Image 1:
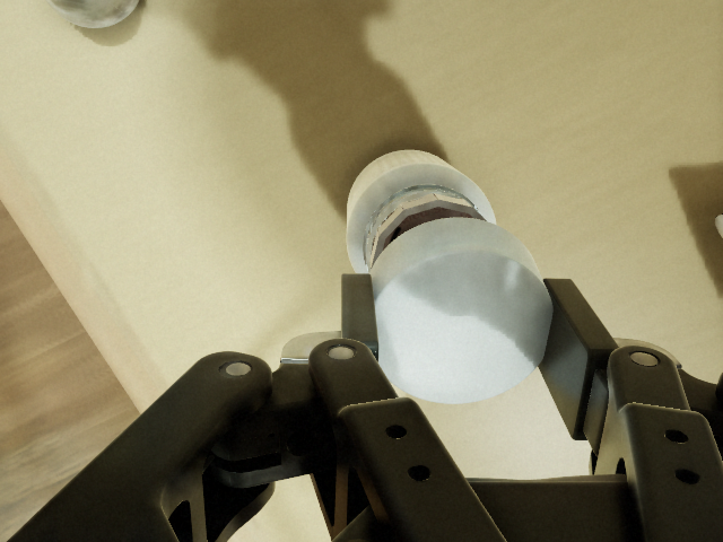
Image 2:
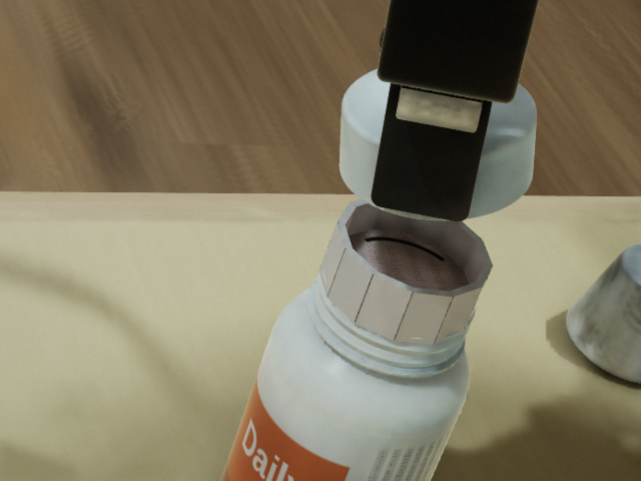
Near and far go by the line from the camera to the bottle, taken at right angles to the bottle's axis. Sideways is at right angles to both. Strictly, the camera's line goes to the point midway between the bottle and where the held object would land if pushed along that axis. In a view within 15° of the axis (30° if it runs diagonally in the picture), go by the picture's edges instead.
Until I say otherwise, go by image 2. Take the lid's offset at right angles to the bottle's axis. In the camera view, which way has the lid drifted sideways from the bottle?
To the left

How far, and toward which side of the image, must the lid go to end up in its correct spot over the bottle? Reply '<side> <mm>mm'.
right 1.9mm

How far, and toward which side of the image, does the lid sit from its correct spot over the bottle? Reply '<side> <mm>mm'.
left 1.9mm

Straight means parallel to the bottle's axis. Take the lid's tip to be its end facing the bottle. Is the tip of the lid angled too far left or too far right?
Too far right

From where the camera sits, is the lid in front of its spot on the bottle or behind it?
in front
